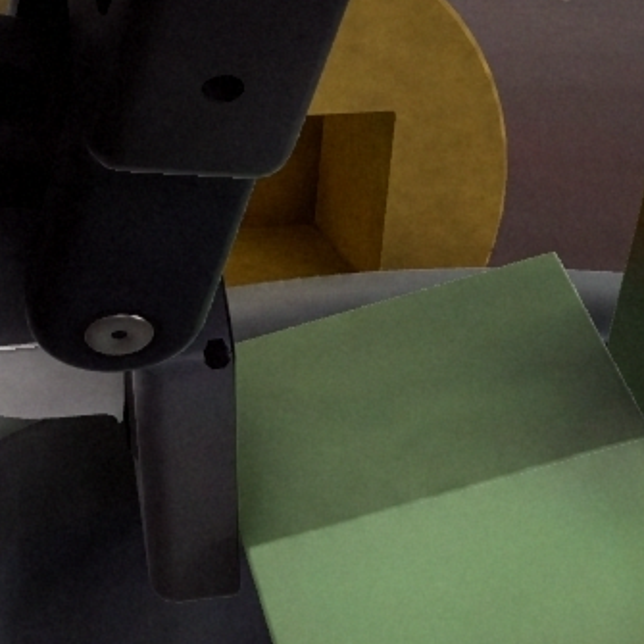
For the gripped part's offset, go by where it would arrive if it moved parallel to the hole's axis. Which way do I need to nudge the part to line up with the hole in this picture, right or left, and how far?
Right, 1 mm

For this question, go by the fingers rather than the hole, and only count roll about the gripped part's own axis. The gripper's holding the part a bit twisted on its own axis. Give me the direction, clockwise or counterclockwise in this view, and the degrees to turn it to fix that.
Clockwise, 12°

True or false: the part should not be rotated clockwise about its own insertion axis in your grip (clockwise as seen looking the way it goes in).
False

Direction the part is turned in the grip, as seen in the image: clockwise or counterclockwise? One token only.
counterclockwise

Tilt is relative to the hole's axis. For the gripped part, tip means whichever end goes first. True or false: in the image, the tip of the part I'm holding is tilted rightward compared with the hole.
True

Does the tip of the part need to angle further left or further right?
Further left

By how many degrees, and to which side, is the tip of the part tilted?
11° to the right

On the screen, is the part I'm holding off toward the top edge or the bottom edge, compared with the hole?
top

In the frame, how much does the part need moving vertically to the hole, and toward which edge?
3 mm, toward the bottom edge

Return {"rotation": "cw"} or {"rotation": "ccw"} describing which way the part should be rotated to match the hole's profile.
{"rotation": "cw"}

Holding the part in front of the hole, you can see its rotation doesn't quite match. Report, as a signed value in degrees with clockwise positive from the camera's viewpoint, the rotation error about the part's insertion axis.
-19 degrees

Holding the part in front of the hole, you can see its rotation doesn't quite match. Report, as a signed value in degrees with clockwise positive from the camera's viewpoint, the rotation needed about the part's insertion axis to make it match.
+19 degrees
